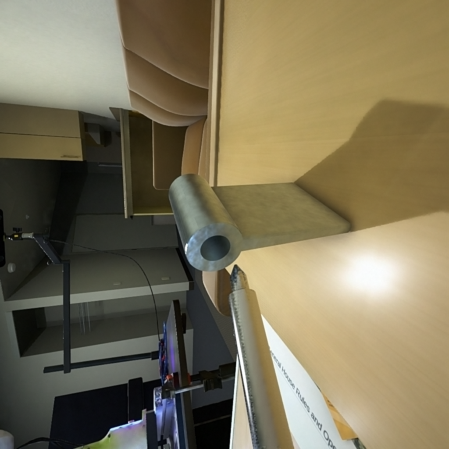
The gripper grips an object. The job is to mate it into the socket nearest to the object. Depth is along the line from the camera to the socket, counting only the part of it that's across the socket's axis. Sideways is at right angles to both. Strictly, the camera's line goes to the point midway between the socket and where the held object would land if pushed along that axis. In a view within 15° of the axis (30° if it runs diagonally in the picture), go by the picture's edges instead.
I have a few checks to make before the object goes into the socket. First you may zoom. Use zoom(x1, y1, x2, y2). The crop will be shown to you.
zoom(140, 210, 320, 390)
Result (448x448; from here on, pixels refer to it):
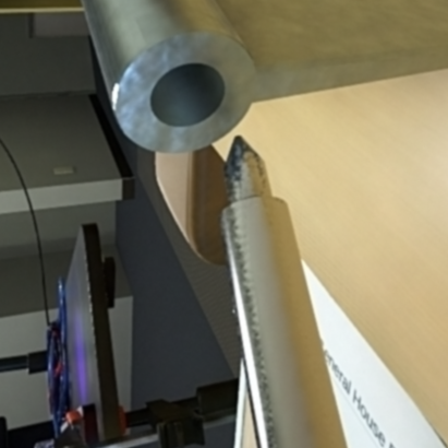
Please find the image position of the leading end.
(238, 137)
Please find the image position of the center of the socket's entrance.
(188, 95)
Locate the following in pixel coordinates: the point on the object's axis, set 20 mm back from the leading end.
(265, 272)
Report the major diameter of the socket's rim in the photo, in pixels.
78
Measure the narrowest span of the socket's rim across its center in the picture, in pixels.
60
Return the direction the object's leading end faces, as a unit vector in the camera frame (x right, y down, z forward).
[-0.14, -0.74, 0.66]
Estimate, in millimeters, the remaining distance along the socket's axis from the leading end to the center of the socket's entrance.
2.9 mm
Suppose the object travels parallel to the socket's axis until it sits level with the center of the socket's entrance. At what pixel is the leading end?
(231, 125)
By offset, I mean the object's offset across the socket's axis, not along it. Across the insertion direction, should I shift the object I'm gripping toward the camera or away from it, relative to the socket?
I should shift it toward the camera.
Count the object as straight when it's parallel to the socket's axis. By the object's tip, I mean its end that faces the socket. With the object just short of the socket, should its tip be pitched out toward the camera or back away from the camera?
Back away from the camera
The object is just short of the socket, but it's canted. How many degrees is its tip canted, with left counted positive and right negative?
-13.7°
